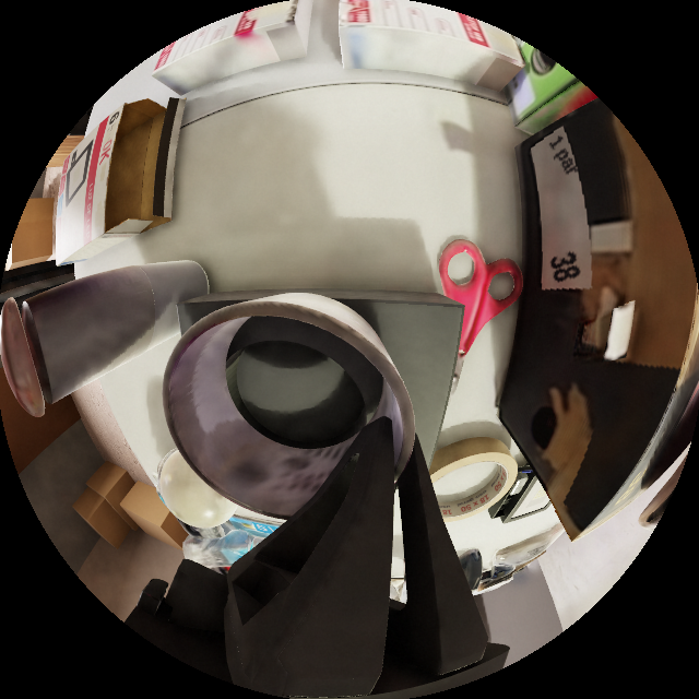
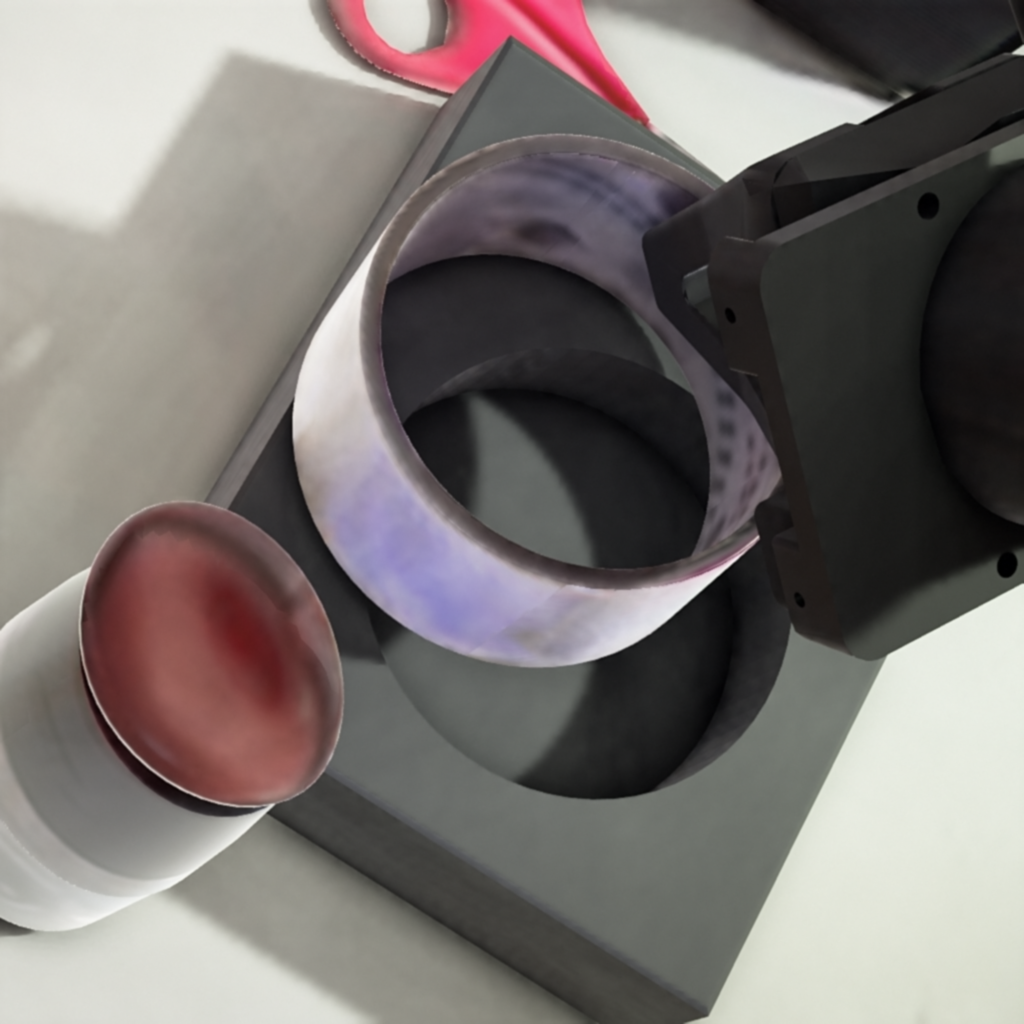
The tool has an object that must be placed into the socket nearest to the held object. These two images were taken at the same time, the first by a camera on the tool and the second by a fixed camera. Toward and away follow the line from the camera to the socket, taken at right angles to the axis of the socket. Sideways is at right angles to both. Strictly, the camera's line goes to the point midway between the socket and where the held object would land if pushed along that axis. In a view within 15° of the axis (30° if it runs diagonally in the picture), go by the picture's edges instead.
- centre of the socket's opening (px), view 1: [286, 416]
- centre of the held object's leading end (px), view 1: [300, 384]
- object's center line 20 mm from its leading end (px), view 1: [291, 406]
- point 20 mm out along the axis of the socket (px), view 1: [274, 442]
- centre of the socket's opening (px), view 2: [581, 570]
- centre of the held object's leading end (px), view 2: [513, 448]
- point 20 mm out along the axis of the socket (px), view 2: [625, 543]
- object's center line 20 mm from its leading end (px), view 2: [551, 407]
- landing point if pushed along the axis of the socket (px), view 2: [504, 455]
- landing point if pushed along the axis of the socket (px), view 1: [302, 379]
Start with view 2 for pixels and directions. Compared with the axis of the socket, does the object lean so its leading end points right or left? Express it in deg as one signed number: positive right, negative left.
2.1
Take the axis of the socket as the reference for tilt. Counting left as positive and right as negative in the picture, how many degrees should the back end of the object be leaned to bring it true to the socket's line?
-2.1°
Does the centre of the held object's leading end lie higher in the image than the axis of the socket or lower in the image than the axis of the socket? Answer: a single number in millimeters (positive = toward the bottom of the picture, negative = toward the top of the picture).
-19.5
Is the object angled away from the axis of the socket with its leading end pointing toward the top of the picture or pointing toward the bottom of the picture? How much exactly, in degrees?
5.0 degrees down
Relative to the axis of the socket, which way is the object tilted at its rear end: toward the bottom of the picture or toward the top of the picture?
up
